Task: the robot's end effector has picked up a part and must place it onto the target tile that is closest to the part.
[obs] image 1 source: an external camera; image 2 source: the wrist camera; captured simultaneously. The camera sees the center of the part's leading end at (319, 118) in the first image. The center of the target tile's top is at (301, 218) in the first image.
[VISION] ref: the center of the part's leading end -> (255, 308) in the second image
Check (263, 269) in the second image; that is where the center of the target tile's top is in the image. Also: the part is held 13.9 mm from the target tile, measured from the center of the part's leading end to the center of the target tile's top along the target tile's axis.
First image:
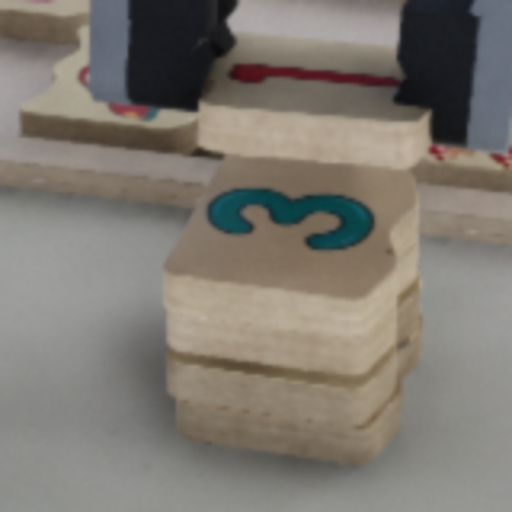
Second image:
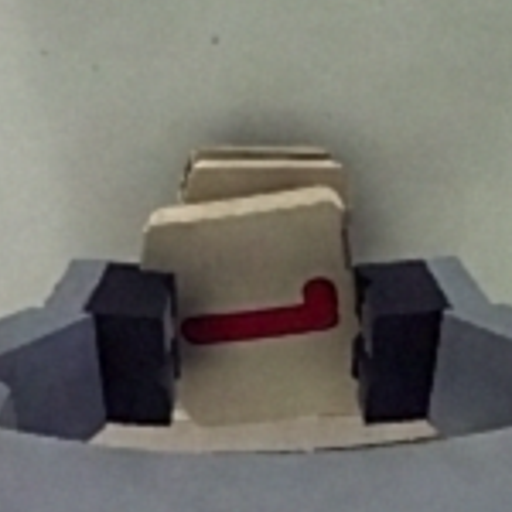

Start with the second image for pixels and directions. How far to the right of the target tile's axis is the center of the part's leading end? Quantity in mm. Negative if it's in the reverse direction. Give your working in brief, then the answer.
Leading end at (255, 308), target tile at (263, 269)
Gap along the axis ≈ 13.9 mm
Pushed straight on, it lands at (254, 279)
Its miss has a component of 10.1 px left
Scale that way ≈ 6.11 px/mm
Offset = 10.1 / 6.11 = 1.7 mm
So: -1.7

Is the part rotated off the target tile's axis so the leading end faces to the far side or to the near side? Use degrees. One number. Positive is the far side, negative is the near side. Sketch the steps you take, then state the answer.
If it were straight, the part would be seen about 21° from end-on
It's seen about 31° from end-on
Its tail end leans 31 - 21 = 10° to the far side, so its leading end points to the near side
So: -10

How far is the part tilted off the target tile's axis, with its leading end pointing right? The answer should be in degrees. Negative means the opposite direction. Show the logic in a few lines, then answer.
Leading end at (255, 308)
10 mm back along its center line: (255, 345)
If it were straight, that would be at (256, 334)
The difference has a component of 1.3 px left
At about 7.82 px/mm, that's 1.3 / 7.82 = 0.2 mm
Its tail end leans asin(0.2 / 10) = 1° that way, so its leading end points right
So: 1

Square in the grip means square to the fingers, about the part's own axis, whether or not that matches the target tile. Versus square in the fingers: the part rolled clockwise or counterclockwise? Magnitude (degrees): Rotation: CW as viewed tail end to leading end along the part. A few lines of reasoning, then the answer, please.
Across its leading end, its midline runs from (159, 318) to (352, 292)
Square in the fingers, that would run from (157, 305) to (353, 305)
So it's rolled about 9° counterclockwise
So: 9° counterclockwise

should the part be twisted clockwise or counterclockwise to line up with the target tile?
clockwise

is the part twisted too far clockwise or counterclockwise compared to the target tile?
counterclockwise
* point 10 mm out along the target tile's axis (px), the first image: (303, 150)
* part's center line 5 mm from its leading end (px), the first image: (322, 81)
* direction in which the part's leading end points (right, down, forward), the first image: [-0.10, 0.94, 0.32]
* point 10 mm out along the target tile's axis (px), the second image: (265, 288)
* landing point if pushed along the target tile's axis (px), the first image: (315, 214)

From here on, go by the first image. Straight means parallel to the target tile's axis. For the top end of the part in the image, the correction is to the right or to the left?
left
